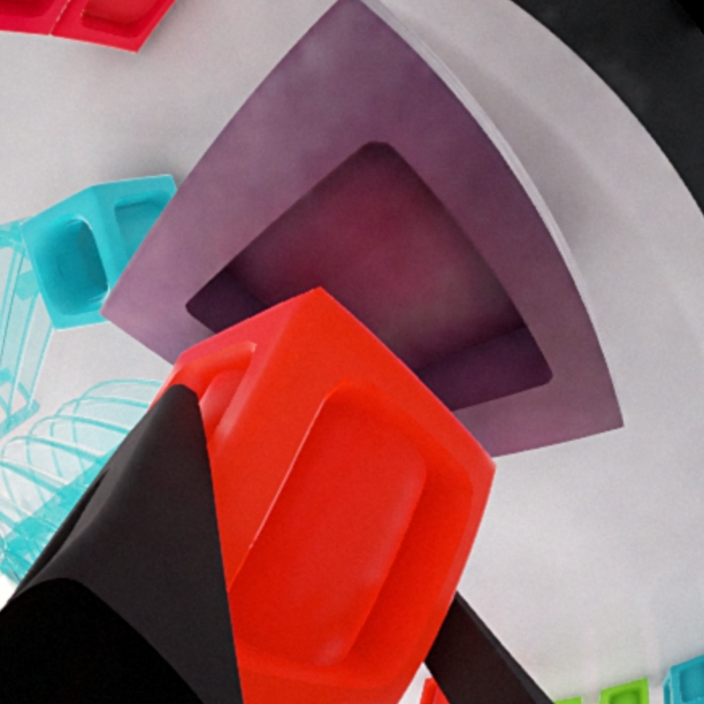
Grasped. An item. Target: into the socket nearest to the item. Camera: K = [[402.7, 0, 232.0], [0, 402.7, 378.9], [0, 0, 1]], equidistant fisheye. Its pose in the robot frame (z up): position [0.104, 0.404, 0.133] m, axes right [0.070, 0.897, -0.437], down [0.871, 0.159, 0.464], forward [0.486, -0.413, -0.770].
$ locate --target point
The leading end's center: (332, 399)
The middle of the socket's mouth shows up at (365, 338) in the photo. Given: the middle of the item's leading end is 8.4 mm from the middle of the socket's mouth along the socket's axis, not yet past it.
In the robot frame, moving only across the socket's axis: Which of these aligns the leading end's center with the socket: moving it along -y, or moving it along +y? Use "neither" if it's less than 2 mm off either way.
+y
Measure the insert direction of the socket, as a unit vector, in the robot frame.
[-0.42, -0.01, -0.91]
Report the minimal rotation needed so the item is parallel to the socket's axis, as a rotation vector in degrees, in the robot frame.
[-8, -9, 4]
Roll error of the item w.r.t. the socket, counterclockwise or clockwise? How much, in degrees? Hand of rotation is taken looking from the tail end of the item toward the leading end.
0°
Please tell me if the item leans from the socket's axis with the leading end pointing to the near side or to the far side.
Near side
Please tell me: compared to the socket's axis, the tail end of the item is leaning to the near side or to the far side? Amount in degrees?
Far side, 10°
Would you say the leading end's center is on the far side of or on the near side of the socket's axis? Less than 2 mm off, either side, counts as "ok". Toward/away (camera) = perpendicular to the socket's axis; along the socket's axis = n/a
Far side
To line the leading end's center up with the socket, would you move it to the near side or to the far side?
Near side
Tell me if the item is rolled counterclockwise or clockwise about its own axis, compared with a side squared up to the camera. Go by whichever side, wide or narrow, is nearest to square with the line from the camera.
Clockwise
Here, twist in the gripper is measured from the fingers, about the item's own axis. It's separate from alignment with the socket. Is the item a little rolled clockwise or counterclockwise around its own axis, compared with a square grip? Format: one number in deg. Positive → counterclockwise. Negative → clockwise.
-1
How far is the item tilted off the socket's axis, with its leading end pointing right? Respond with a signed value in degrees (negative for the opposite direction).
+8
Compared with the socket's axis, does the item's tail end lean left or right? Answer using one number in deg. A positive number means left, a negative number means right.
+8
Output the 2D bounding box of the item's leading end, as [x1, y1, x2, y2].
[183, 276, 502, 462]
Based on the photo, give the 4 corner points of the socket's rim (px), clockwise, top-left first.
(180, 308), (378, 132), (556, 380), (351, 436)
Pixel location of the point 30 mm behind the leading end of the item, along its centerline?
(252, 564)
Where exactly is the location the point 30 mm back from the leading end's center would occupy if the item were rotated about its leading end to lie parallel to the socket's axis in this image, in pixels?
(276, 573)
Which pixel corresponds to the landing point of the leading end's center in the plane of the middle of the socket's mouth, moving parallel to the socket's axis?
(342, 361)
